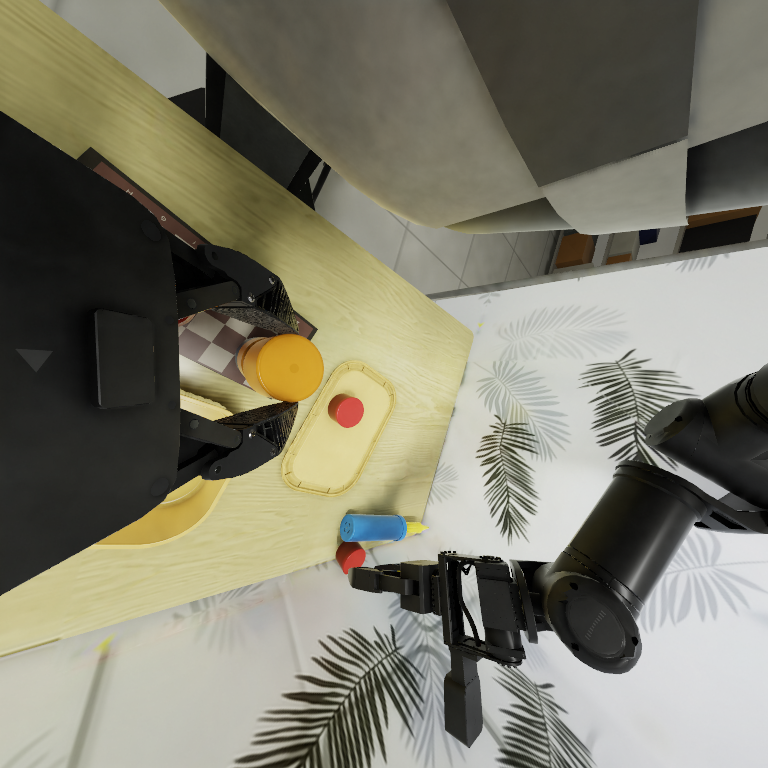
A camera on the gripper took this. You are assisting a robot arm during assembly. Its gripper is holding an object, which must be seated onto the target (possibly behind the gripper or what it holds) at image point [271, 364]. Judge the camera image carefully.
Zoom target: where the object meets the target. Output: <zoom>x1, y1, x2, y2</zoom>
<zoom>180, 300, 330, 450</zoom>
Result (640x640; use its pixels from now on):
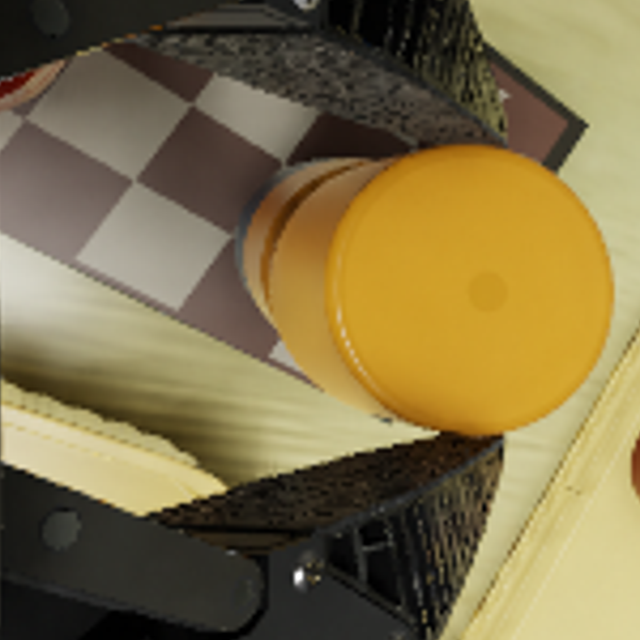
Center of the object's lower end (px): [413, 290]
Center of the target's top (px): [391, 274]
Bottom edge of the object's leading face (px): [430, 415]
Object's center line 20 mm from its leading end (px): [451, 291]
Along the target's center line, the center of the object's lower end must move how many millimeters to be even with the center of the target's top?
Unclear from nearly end-on: roughly 28 to 55 mm. A side view would help.
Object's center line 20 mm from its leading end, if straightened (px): [438, 303]
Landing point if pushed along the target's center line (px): [373, 271]
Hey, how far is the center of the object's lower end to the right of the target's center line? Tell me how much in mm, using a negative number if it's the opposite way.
-4.0
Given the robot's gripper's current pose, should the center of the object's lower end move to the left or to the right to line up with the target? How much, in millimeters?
4.0 mm right
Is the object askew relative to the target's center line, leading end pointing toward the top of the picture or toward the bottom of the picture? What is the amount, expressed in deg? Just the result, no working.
6 degrees down
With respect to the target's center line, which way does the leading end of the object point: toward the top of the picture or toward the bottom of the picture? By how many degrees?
6 degrees down
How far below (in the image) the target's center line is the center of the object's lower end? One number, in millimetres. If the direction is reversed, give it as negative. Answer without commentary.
-1.2
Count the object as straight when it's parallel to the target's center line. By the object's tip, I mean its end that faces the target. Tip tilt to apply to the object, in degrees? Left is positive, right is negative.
-7°
